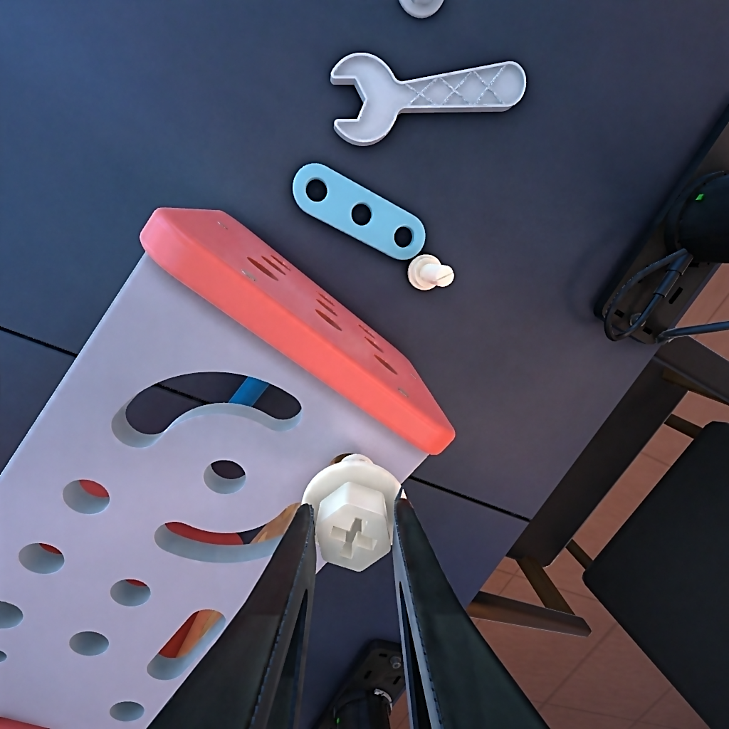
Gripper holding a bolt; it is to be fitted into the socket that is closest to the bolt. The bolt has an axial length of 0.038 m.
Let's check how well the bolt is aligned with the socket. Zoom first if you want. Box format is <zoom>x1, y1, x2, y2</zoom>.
<zoom>230, 380, 450, 600</zoom>
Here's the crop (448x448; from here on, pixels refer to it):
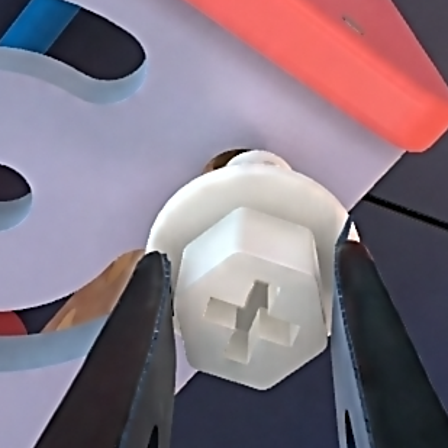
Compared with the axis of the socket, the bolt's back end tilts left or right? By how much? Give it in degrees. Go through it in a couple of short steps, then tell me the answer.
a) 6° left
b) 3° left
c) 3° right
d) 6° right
Leading end at (256,178)
30 mm back along its center line: (250,284)
If it were straight, that would be at (275,301)
The difference has a component of 22.3 px left
At about 6.81 px/mm, that's 22.3 / 6.81 = 3.3 mm
Its back end leans asin(3.3 / 30) = 6° that way, so its leading end points right
=> a
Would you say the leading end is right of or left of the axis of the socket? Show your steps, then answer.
Leading end at (256,178), socket at (238,183)
Gap along the axis ≈ 4.4 mm
Pushed straight in, it lands at (253,165)
Its miss has a component of 17.7 px right
Scale that way ≈ 5.12 px/mm
Offset = 17.7 / 5.12 = 3.5 mm
=> right
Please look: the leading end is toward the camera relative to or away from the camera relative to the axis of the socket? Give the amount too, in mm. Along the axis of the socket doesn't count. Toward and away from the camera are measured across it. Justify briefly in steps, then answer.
Leading end at (256,178), socket at (238,183)
Gap along the axis ≈ 4.4 mm
Pushed straight in, it lands at (253,165)
Its miss has a component of 15.8 px toward the camera
Scale that way ≈ 4.33 px/mm
Offset = 15.8 / 4.33 = 3.6 mm
=> toward, 3.6 mm
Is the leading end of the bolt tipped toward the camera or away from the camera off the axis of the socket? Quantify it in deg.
away, 7°
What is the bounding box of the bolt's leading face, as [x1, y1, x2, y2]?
[222, 147, 289, 209]
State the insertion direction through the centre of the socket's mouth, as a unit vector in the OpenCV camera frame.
[-0.12, -0.32, 0.94]
